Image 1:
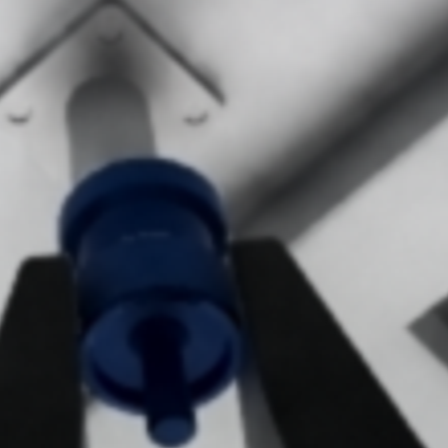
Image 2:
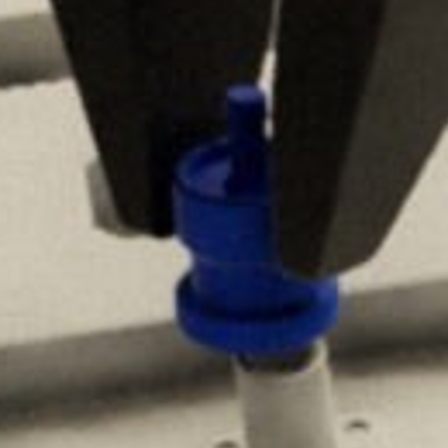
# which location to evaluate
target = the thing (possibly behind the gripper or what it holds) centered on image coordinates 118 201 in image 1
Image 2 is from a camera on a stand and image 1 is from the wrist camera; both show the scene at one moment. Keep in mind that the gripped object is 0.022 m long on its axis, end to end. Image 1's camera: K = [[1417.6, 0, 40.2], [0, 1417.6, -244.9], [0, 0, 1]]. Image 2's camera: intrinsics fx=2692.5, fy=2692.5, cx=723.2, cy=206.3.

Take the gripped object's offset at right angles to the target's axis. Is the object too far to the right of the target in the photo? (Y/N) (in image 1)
Y

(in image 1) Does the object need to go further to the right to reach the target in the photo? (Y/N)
N

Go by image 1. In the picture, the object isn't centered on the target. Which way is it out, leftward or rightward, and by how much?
Rightward, 1.7 mm

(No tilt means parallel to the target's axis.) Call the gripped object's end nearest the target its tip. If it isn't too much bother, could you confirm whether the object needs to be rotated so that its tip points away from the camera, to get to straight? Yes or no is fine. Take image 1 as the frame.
Yes

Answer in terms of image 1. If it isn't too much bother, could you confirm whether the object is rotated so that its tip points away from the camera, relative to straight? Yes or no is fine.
No

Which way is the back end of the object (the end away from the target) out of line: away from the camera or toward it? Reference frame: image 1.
Away from the camera
